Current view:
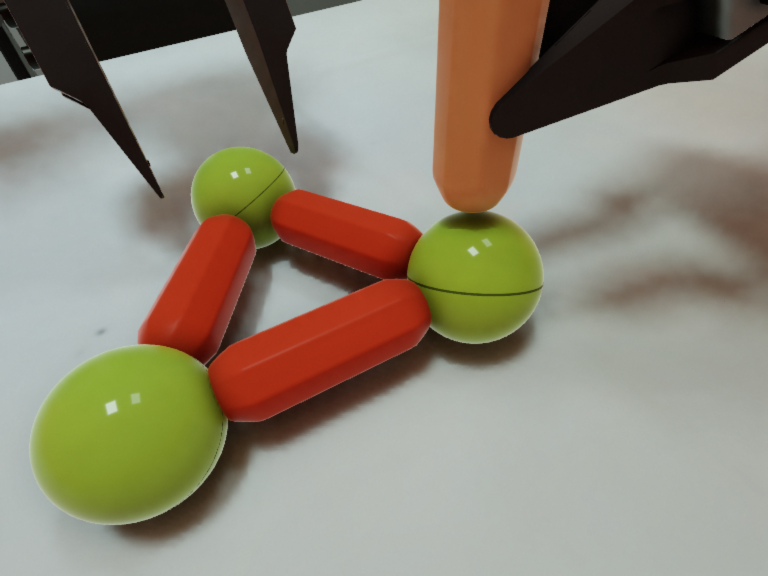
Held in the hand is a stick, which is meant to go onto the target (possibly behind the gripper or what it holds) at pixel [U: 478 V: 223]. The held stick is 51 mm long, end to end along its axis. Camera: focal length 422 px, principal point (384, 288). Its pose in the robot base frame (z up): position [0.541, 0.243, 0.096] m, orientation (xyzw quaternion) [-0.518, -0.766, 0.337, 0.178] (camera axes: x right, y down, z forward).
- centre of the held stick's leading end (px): (470, 199)
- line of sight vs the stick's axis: 58°
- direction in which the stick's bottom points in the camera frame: [0.04, 0.72, 0.70]
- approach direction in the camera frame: [0.08, 0.70, 0.71]
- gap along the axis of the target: 3 mm
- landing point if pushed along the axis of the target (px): (469, 208)

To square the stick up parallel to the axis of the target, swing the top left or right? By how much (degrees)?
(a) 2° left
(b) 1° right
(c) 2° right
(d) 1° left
a

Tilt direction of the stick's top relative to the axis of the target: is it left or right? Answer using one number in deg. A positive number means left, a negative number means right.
-2

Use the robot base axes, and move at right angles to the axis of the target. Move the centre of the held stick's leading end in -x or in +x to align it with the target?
+x

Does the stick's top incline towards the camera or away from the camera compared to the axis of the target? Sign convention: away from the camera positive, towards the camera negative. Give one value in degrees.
2

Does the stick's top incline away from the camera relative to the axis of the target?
yes

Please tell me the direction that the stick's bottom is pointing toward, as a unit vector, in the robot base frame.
[0.03, -0.02, -1.00]

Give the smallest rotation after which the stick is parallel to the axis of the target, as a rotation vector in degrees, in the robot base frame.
[1, 2, 0]

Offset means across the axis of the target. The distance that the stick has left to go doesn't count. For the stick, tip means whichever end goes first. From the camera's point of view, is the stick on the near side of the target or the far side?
The far side.

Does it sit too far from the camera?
Yes.

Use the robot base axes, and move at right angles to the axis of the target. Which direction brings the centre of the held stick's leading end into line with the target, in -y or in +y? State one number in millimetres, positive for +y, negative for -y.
4
